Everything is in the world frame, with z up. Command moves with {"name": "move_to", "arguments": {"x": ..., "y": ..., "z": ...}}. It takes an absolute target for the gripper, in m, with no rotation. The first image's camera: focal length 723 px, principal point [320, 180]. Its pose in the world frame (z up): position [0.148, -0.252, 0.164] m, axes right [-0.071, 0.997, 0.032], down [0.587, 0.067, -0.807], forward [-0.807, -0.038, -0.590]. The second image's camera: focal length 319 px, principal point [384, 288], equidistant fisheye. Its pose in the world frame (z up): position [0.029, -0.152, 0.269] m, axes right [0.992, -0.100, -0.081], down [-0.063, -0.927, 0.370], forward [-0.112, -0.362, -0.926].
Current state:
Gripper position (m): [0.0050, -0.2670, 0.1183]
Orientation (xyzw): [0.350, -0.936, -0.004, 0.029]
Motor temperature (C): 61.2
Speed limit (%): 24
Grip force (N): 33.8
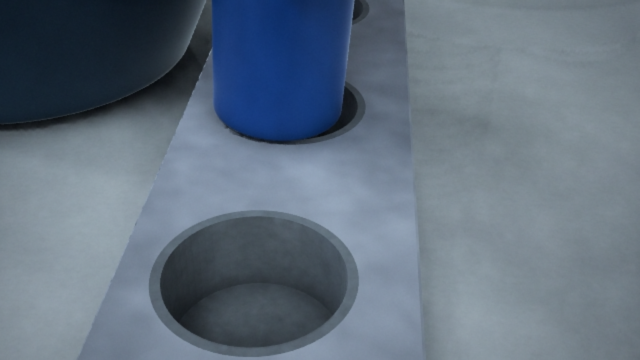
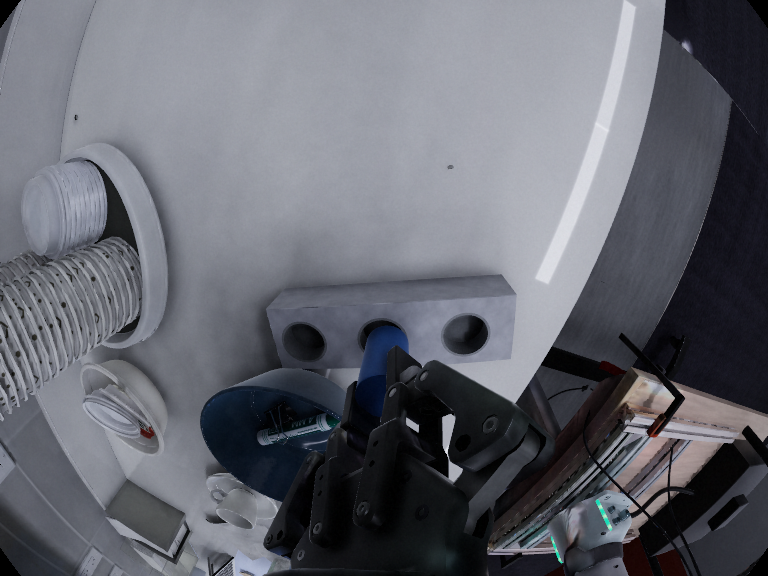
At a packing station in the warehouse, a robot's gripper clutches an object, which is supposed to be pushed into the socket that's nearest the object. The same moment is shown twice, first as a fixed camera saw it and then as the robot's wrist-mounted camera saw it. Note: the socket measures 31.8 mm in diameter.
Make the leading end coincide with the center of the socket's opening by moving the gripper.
{"name": "move_to", "arguments": {"x": 0.0015, "y": -0.2644, "z": 0.1170}}
